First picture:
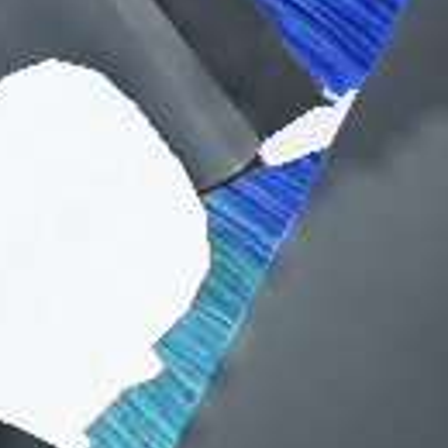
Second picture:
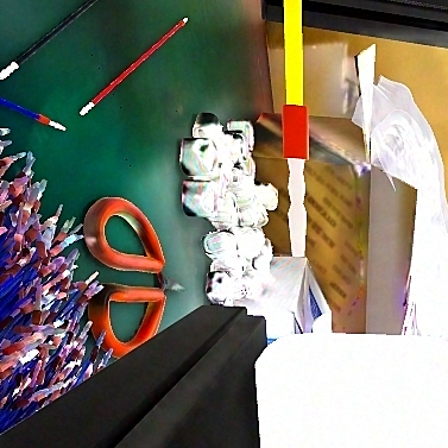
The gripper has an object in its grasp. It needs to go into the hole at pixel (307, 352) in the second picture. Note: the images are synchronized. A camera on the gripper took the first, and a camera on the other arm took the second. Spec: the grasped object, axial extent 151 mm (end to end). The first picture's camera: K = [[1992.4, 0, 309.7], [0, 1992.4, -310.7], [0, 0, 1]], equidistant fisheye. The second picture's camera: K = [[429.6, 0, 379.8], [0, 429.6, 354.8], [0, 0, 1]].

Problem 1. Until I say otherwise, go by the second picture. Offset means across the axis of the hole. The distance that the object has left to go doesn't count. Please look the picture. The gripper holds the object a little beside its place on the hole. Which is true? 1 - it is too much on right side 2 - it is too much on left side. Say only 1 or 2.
2
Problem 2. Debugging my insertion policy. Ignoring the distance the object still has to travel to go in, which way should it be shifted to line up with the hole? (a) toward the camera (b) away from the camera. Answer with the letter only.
a
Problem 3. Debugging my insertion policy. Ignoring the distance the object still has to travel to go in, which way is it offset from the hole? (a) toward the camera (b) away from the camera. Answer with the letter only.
b
